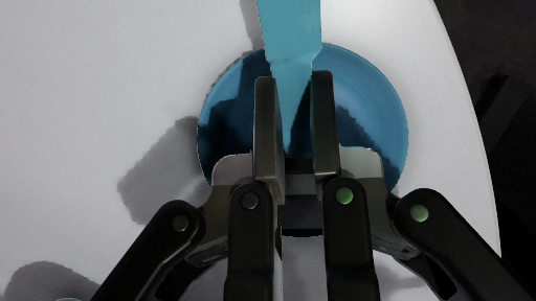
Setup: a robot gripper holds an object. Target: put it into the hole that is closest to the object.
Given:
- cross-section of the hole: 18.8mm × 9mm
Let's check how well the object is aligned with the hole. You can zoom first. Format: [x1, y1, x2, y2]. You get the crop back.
[220, 70, 370, 220]
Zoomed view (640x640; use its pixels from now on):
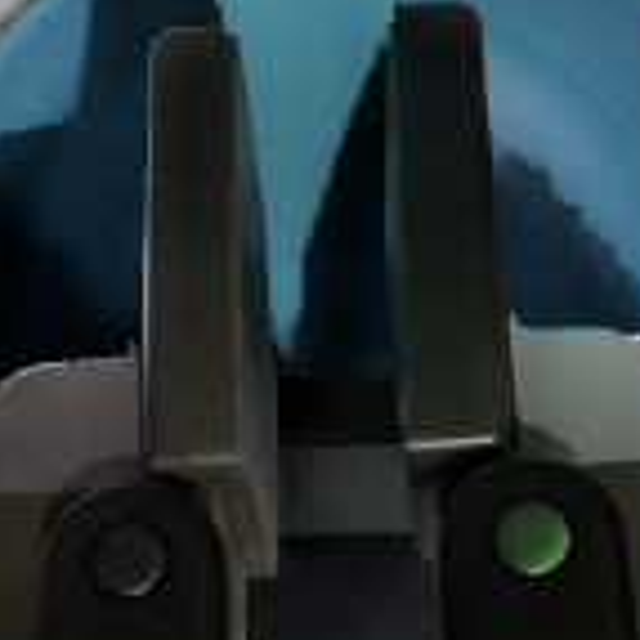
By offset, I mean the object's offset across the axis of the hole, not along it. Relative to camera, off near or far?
Near
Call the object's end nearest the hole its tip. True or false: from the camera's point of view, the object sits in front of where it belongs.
True
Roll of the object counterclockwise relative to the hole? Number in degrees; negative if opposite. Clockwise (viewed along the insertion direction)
-1
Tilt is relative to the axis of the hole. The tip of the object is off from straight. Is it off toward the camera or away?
away
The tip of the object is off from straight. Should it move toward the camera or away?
toward
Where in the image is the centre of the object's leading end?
(351, 370)
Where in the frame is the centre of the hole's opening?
(351, 409)
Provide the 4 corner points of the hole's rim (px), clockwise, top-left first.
(259, 376), (445, 369), (447, 443), (256, 449)
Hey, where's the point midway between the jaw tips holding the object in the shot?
(328, 90)
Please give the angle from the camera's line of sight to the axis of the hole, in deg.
36
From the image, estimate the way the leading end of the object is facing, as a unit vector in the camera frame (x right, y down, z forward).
[0.13, 0.55, 0.82]
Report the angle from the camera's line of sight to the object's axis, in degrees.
33
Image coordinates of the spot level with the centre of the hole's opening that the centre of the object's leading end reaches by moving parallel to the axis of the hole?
(359, 434)
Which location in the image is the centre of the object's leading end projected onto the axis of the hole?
(343, 344)
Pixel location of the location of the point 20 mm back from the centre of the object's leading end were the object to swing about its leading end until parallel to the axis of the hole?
(333, 232)
